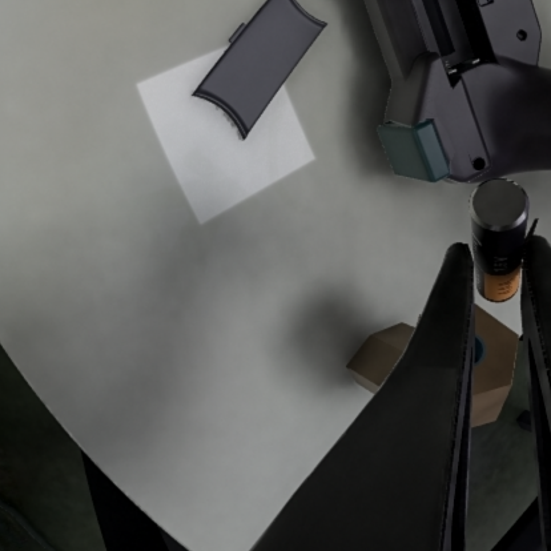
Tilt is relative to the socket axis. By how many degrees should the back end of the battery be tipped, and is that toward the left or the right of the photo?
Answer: 5°, toward the right.
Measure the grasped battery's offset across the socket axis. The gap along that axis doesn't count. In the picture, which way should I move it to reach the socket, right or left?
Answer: left
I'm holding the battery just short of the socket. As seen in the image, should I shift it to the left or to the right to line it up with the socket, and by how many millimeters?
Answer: To the left, 4.4 mm
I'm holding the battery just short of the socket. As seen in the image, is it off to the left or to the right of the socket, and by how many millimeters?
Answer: To the right, 4.4 mm
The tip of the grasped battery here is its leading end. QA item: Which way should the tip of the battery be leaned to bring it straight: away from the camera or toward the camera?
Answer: The tip should be leaned 18° toward the camera.
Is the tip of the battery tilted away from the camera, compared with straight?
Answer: Yes
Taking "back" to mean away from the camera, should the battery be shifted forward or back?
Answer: forward
